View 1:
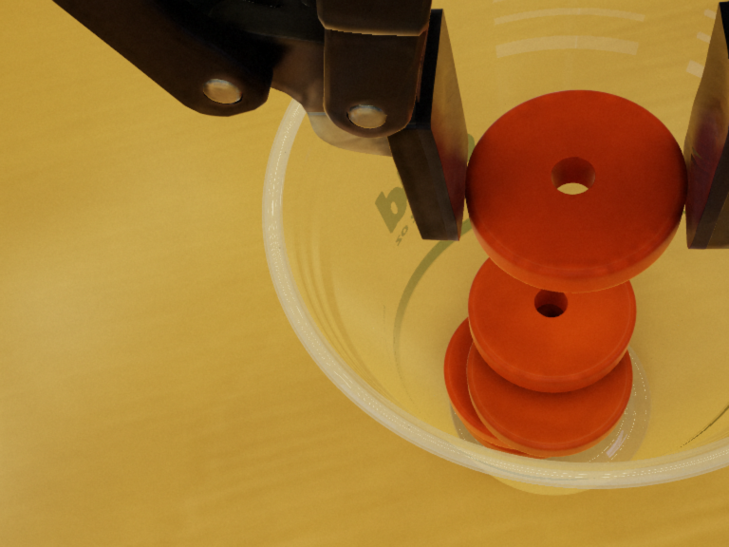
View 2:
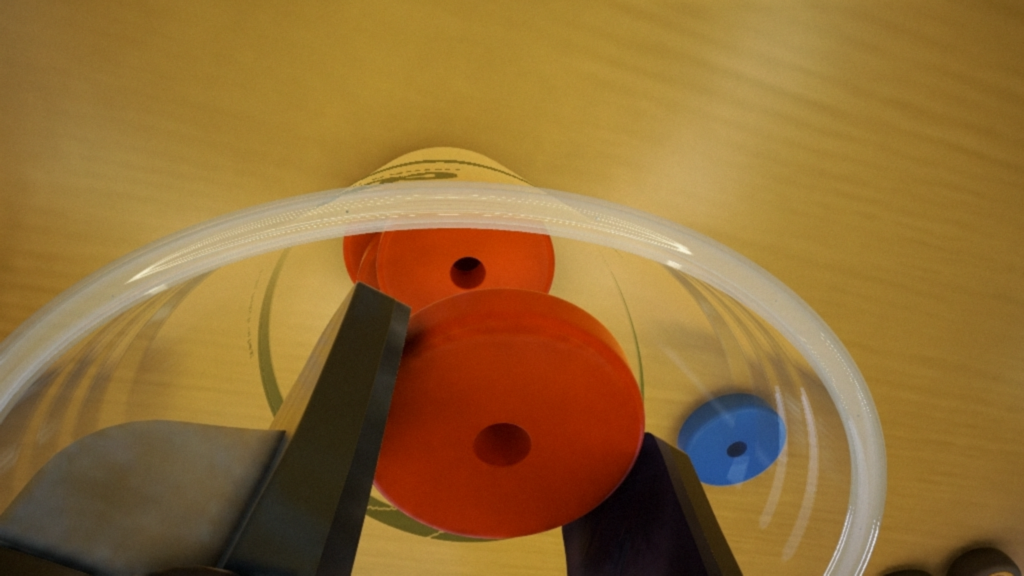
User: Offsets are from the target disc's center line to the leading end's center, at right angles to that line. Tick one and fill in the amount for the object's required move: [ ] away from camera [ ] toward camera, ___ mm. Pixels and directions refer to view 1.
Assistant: Toward camera, 2 mm

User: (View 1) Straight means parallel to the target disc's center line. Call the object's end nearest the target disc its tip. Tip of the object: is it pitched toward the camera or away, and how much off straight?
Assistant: Away, 2°

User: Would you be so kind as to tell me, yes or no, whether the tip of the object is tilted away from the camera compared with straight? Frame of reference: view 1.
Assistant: Yes

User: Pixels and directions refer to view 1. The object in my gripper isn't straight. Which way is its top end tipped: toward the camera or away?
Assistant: Toward the camera.

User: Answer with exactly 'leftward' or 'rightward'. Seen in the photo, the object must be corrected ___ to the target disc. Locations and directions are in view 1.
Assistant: leftward

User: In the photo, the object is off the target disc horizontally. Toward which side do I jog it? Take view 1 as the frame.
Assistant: The left side

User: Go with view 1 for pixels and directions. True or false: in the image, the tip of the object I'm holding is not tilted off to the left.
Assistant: True

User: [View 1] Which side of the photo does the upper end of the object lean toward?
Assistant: The left.

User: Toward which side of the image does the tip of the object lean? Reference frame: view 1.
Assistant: Right
